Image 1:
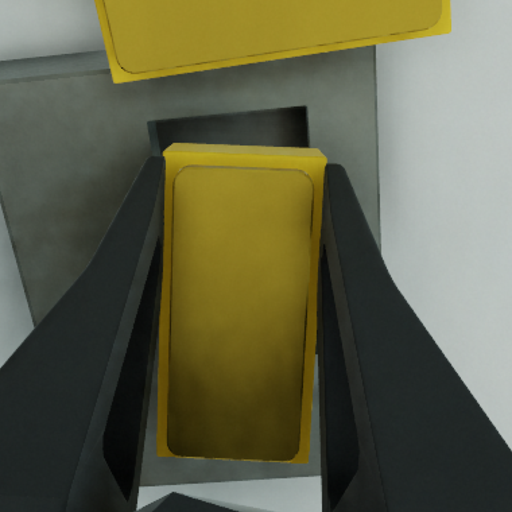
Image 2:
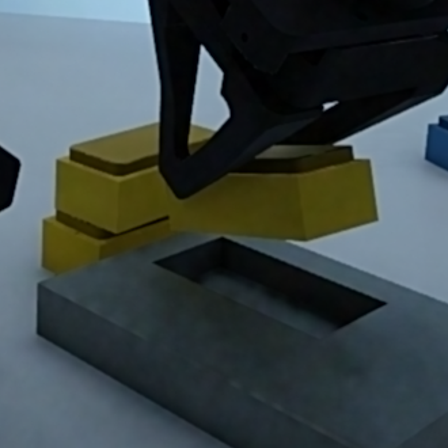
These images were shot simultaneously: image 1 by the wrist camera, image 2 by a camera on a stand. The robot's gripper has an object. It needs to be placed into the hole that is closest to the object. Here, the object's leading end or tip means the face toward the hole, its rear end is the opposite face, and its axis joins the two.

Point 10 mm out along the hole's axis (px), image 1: (241, 266)
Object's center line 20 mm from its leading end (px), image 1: (238, 314)
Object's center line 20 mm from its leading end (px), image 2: (261, 163)
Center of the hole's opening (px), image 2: (265, 282)
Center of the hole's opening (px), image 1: (242, 246)
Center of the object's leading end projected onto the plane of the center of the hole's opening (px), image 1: (241, 246)
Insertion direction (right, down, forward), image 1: [0.03, -0.46, 0.89]
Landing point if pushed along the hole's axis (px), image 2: (265, 282)
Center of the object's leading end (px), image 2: (269, 225)
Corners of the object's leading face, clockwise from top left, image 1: (172, 142), (318, 148), (302, 424), (166, 417)
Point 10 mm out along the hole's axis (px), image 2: (268, 253)
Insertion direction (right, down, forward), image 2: [-0.04, 0.97, 0.22]

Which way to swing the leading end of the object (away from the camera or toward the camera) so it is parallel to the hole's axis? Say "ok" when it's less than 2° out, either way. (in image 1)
Toward

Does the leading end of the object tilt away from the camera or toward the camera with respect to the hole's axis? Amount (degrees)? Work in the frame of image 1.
Away, 17°

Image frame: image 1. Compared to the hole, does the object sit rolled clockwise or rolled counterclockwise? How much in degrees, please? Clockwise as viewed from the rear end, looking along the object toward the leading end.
Clockwise, 8°
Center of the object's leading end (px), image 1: (239, 288)
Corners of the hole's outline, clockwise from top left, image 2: (150, 262), (222, 236), (388, 303), (319, 339)

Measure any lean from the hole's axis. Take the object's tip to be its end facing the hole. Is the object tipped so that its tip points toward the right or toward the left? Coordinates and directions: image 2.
Its tip points toward the right.

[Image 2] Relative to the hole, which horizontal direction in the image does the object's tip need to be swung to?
Left
